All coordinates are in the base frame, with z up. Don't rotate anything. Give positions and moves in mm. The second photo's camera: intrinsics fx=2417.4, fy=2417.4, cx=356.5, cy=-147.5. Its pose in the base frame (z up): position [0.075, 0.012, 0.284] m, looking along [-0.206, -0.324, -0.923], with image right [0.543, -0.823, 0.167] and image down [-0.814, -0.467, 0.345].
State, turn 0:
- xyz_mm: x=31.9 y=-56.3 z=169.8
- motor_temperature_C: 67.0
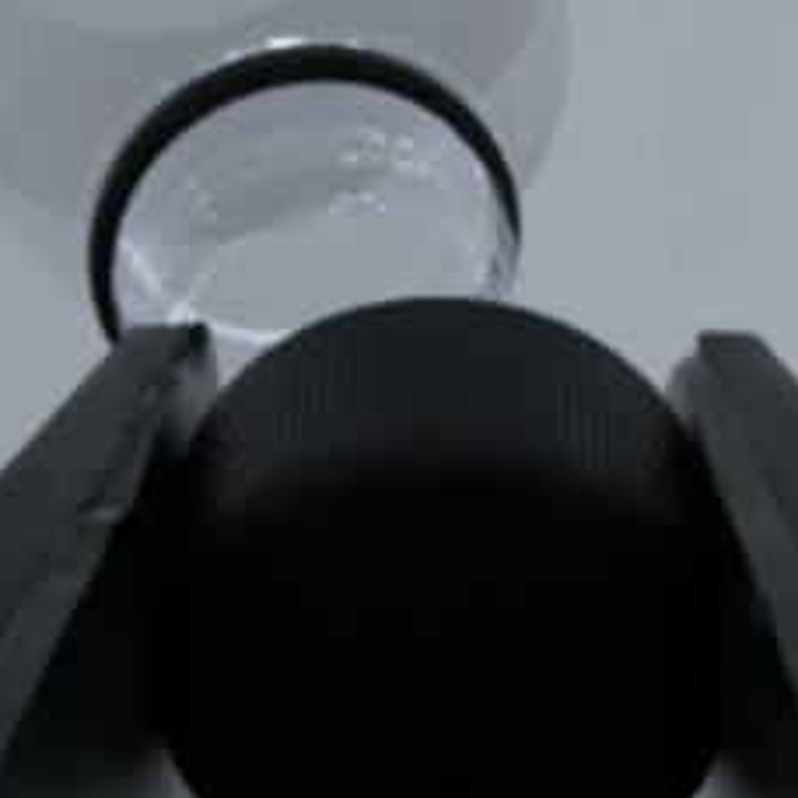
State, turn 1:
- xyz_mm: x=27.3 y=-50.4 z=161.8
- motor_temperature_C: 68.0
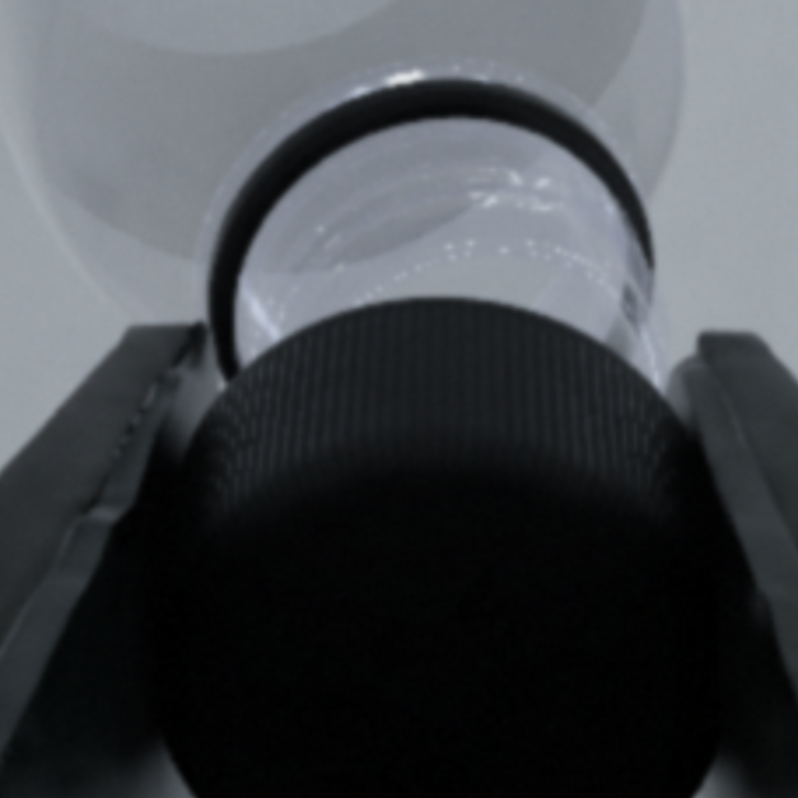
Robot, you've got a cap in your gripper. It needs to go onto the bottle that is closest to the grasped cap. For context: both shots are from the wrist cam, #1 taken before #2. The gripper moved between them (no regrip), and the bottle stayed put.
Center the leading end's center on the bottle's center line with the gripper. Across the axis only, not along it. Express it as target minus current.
x=0.4 y=-6.5 z=0.0
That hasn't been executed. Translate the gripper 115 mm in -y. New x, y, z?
x=27.3 y=-165.4 z=161.8
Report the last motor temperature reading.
68.0 C
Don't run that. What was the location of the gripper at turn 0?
x=31.9 y=-56.3 z=169.8
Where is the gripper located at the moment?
x=27.3 y=-50.4 z=161.8
